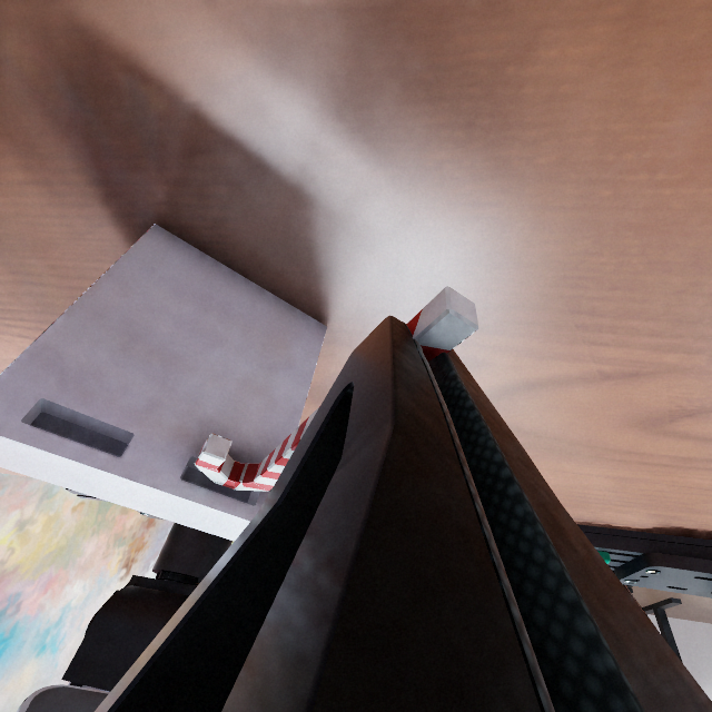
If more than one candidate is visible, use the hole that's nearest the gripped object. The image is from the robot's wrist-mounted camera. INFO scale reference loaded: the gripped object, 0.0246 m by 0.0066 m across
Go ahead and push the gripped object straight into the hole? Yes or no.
No. Tilt the gripped object's rear end 3 deg right and 3 deg toward the bottom of the picture, pivoting on its leading end. Shift the gripped object 0.0010 m left and 0.0013 m toward the bottom of the picture. Then guide it straight in.

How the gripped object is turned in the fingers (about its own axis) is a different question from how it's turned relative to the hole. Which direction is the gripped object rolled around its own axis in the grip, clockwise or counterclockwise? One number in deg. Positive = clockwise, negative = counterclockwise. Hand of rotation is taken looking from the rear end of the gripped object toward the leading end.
-1
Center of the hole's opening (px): [223, 481]
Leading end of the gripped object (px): [228, 477]
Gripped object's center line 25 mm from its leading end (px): [254, 450]
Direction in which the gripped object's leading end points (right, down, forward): [-0.53, 0.53, 0.66]
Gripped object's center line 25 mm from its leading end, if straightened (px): [257, 455]
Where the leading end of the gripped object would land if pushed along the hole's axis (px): [227, 477]
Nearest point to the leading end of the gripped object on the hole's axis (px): [224, 480]
